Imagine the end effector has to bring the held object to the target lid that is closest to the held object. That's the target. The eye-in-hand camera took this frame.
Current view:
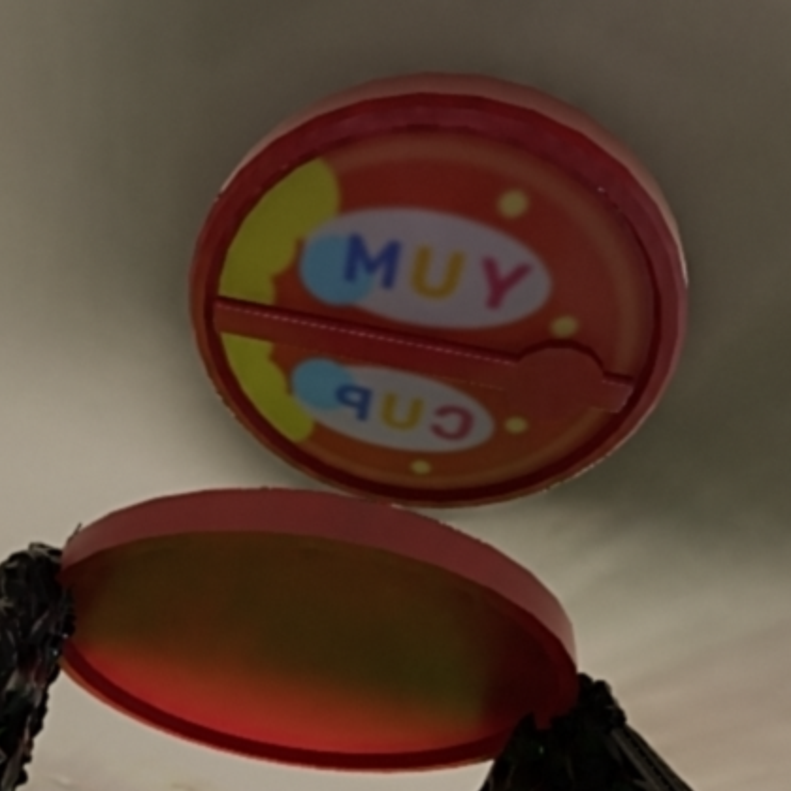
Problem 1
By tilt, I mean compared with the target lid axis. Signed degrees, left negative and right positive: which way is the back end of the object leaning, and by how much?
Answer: +6°

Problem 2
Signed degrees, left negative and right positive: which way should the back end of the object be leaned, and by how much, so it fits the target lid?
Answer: -6°

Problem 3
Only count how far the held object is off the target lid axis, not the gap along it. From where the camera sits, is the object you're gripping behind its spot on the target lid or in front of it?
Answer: Behind

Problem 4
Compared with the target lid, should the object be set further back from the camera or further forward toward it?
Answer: Further forward

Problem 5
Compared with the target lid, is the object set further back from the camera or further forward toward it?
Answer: Further back

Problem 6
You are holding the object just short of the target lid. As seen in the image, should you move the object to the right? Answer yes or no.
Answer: Yes

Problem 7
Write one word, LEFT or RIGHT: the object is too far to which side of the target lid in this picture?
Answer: LEFT

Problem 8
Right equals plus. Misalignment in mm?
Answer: -4 mm
